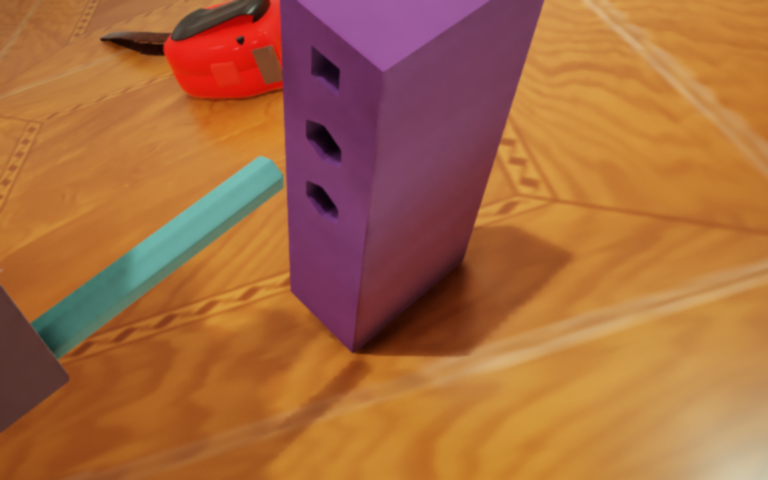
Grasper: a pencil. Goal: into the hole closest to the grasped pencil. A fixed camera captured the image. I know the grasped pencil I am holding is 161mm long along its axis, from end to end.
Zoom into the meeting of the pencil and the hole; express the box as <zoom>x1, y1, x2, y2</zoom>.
<zoom>180, 60, 380, 260</zoom>
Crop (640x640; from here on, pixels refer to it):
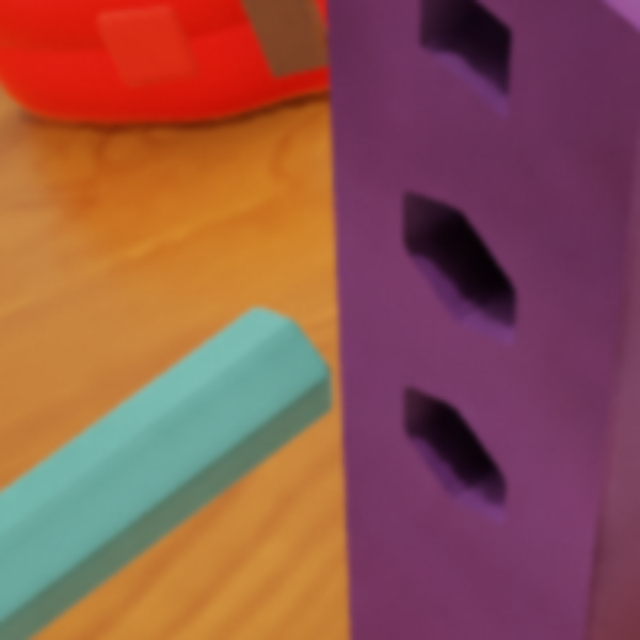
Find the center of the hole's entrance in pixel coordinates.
[458, 268]
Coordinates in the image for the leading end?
[298, 355]
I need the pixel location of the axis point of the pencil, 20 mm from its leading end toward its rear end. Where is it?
[71, 523]
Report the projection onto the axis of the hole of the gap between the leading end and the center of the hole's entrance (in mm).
14.7 mm
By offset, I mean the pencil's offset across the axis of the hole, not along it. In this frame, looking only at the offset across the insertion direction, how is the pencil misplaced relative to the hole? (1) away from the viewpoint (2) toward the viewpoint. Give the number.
2
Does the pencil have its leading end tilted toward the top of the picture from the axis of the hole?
yes
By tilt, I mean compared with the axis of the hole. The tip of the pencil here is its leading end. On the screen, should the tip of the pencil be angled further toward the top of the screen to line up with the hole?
No
